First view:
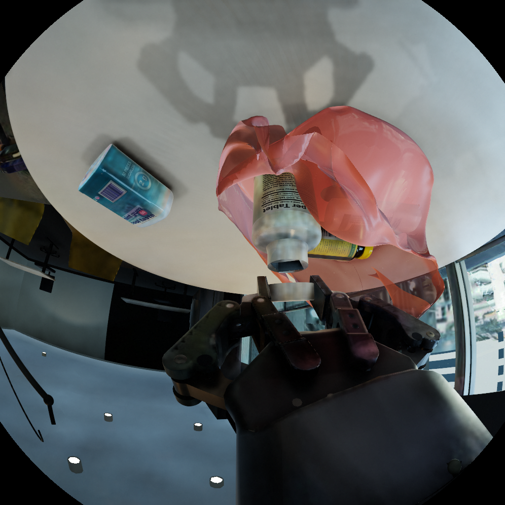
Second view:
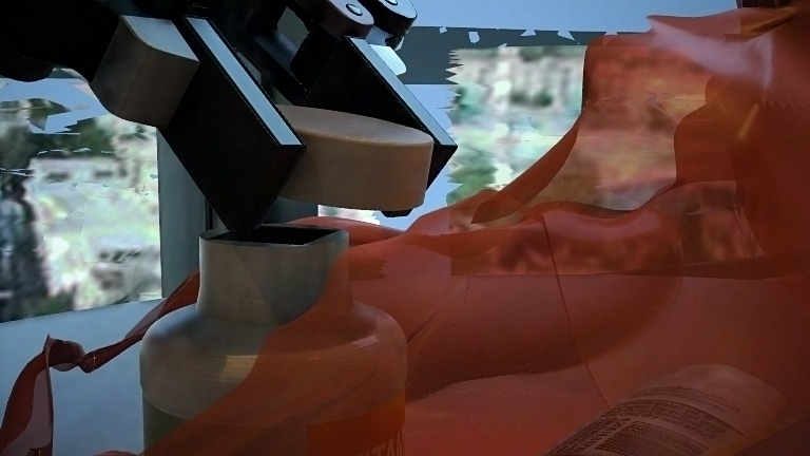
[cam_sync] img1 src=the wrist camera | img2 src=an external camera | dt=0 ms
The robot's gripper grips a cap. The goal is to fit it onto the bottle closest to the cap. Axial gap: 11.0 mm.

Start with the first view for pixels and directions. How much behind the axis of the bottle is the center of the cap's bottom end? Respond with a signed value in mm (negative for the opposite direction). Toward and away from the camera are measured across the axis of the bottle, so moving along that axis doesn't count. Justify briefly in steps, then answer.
The first view: leading end at [289, 285], bottle at [288, 266]
The second view: leading end at [327, 185], bottle at [275, 234]
Let g be the gap along the axis, d the offset away from the first view's camera, and s the offset to the right in the first view
s ≈ 0.4 mm
In the first view it looks 14.6 mm out along the axis: 0.94 g + 0.34 d = 14.6
In the second view it looks 10.5 mm across the axis (right is positive): 0.8 d + 0.6 s = 10.5
Solving: g = 10.9 mm, d = 12.8 mm
So: 12.8
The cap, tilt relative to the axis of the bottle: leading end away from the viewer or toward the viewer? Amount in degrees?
Toward, 10°
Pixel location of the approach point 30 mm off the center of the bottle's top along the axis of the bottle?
[288, 306]
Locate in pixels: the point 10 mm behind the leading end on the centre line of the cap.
[289, 297]
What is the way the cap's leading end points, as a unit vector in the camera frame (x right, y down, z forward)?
[-0.01, -0.97, 0.24]
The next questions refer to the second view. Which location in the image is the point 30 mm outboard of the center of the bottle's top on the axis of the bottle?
[273, 88]
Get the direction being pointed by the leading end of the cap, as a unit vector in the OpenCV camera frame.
[-0.16, 0.96, 0.22]
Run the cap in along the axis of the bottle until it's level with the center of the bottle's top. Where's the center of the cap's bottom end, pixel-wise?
[327, 239]
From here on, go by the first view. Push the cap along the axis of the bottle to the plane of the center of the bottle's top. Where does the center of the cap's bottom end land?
[288, 271]
